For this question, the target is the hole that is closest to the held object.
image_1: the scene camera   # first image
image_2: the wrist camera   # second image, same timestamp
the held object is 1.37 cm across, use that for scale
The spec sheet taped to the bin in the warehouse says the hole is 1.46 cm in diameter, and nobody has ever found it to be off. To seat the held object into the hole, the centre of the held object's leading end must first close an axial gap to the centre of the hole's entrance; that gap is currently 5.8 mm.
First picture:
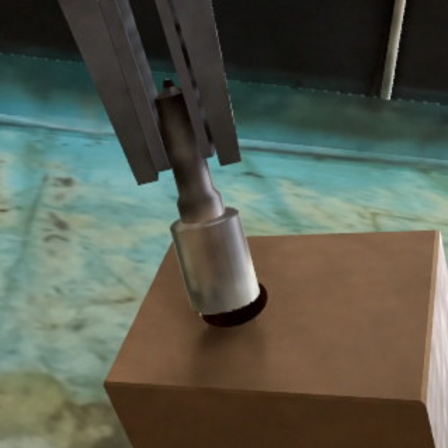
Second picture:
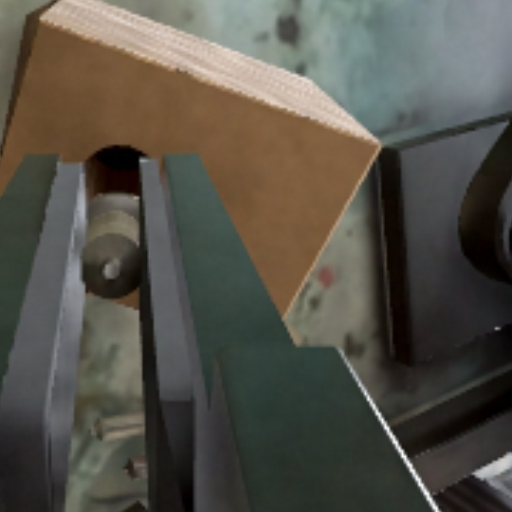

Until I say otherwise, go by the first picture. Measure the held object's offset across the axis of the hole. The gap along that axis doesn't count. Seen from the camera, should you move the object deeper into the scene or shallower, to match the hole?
Deeper
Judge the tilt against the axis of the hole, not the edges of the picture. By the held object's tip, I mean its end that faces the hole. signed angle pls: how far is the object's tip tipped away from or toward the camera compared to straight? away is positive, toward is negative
-20°
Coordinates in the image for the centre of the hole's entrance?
(232, 301)
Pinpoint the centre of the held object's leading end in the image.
(225, 300)
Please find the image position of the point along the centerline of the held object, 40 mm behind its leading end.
(173, 104)
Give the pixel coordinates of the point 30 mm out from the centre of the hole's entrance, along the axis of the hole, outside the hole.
(191, 184)
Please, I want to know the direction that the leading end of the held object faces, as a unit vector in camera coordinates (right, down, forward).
[0.26, 0.96, 0.12]
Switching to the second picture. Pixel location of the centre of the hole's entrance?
(119, 185)
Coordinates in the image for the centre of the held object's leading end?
(115, 231)
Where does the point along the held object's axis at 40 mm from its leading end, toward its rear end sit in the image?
(112, 263)
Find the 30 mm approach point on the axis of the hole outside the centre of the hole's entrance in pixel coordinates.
(111, 269)
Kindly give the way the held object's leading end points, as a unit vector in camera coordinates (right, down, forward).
[0.01, -0.08, 1.00]
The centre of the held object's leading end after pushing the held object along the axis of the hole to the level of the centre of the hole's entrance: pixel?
(117, 217)
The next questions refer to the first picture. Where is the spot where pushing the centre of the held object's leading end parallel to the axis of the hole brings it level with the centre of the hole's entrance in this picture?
(233, 322)
